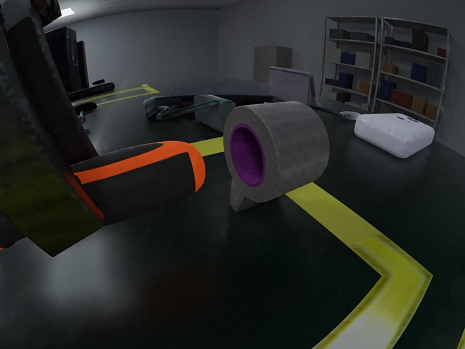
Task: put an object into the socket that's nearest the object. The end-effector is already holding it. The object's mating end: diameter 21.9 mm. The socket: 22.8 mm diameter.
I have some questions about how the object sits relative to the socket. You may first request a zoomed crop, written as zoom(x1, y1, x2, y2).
zoom(100, 40, 320, 260)
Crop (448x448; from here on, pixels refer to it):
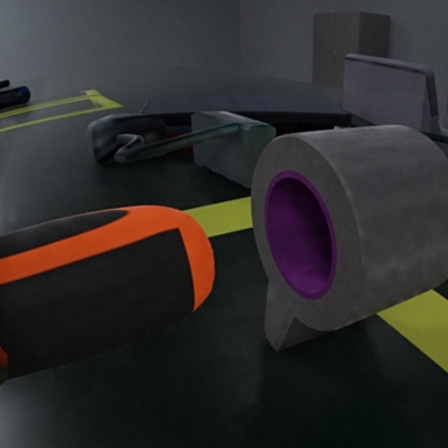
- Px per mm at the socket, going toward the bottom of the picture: 5.2
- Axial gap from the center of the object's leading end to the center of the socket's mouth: 17 mm

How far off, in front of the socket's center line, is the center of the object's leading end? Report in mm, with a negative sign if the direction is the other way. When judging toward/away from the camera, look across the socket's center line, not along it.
1
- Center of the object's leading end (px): (212, 250)
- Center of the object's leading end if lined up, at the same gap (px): (212, 258)
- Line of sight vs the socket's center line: 60 degrees
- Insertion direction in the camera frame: [0.87, -0.26, 0.42]
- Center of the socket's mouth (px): (296, 235)
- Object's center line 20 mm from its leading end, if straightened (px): (99, 280)
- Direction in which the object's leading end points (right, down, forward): [0.87, -0.26, 0.42]
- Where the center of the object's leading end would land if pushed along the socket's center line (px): (297, 228)
